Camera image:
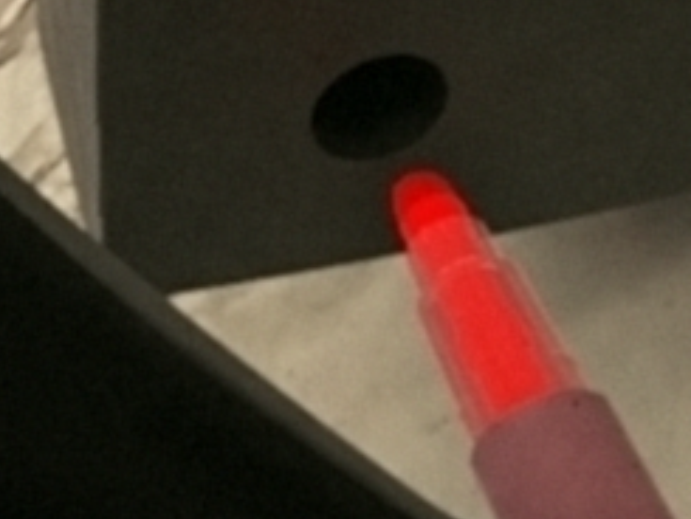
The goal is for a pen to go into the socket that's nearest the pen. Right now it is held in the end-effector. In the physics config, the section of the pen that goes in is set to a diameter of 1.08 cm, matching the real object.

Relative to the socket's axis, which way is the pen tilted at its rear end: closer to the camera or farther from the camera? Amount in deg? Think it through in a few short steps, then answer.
If it were straight, the pen would be seen about 52° from end-on
It's seen about 51° from end-on
Its rear end leans 52 - 51 = 1° closer to the camera, so its leading end points farther from the camera
Answer: Closer, 1 degree
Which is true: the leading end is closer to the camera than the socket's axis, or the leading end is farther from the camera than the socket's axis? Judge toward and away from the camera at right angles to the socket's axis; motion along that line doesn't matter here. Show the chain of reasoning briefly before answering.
Leading end at (413, 178), socket at (380, 109)
Gap along the axis ≈ 2.8 mm
Pushed straight in, it lands at (402, 154)
Its miss has a component of 50.4 px farther from the camera
Scale that way ≈ 7.95 px/mm
Offset = 50.4 / 7.95 = 6.3 mm
Answer: Farther
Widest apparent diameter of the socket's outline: 146 px
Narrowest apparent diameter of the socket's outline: 95 px
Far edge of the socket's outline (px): (400, 150)
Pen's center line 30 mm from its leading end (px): (563, 477)
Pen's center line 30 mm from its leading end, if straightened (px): (565, 478)
